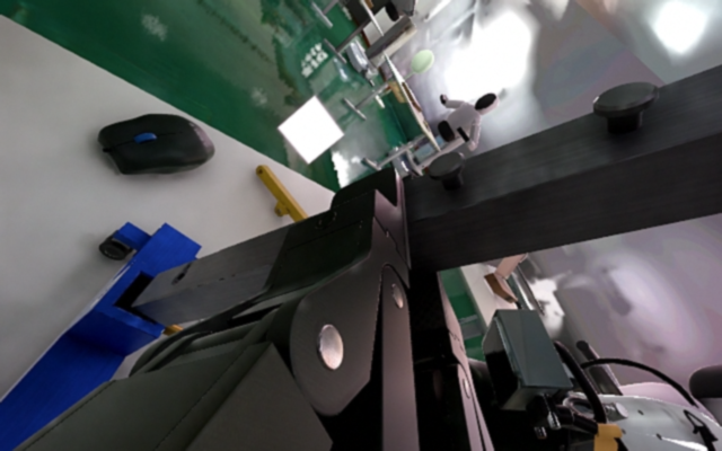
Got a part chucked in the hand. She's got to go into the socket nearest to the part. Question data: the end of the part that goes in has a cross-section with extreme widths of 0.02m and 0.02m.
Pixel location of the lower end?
(162, 299)

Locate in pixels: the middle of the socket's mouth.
(147, 297)

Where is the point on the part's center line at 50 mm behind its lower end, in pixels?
(225, 281)

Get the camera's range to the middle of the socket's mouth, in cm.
19.3 cm

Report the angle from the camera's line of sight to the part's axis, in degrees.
27°

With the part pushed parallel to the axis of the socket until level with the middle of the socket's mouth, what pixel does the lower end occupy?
(150, 308)

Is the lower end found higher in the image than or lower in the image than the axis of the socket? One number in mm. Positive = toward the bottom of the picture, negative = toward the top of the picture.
5

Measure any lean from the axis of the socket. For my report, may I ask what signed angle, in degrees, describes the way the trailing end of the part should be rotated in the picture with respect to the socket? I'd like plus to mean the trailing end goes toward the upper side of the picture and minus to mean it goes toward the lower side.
+7°

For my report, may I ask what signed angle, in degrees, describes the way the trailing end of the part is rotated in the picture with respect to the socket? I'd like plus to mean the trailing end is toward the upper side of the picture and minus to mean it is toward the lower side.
-7°

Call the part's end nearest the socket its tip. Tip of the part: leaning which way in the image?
Left
